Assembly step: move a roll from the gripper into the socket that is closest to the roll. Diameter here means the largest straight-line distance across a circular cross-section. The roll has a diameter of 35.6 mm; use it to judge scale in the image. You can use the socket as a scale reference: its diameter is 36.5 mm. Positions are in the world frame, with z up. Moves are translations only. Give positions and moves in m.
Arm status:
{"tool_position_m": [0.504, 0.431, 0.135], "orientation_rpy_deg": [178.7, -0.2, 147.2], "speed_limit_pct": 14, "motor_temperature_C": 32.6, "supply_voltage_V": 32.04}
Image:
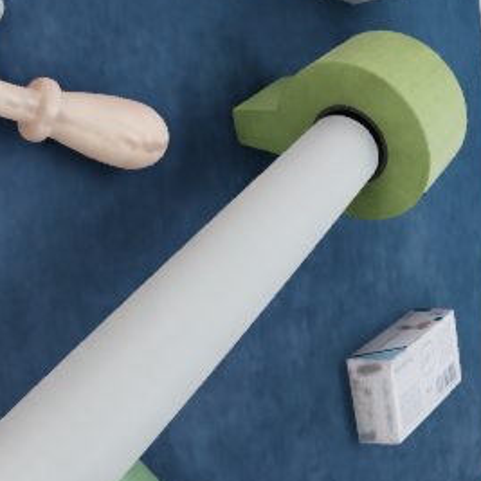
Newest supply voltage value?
32.04 V
